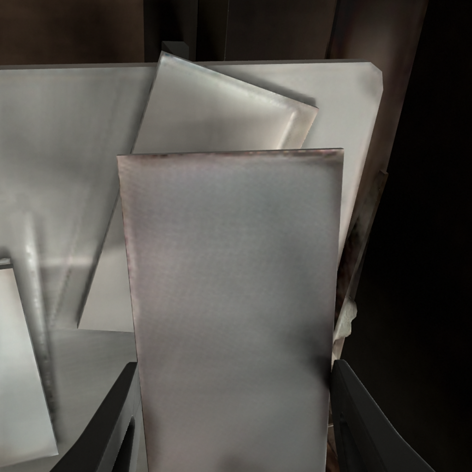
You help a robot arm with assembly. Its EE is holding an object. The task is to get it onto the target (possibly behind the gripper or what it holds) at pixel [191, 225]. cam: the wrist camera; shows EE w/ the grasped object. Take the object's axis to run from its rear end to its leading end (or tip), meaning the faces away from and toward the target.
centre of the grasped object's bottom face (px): (235, 335)
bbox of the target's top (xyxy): [76, 51, 320, 337]
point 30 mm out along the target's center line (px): (213, 272)
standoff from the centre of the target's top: 52 mm
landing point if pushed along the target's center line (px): (193, 241)
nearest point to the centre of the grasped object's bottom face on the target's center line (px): (233, 317)
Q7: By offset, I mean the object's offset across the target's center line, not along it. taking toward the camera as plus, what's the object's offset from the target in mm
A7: -8 mm
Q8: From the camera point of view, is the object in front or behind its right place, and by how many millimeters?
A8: Behind, 8 mm
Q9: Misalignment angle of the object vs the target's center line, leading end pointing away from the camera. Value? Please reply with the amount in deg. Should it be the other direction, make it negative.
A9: 20
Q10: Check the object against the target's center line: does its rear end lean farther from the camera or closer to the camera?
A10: closer
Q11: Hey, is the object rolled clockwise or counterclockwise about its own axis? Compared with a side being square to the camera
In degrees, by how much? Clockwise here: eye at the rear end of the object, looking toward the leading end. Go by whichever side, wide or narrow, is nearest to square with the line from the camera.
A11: 7 degrees clockwise
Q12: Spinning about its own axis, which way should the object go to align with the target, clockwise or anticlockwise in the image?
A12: It should go clockwise.
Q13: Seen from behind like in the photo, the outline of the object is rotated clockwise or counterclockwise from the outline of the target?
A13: counterclockwise
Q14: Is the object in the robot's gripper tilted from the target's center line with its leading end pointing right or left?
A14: right
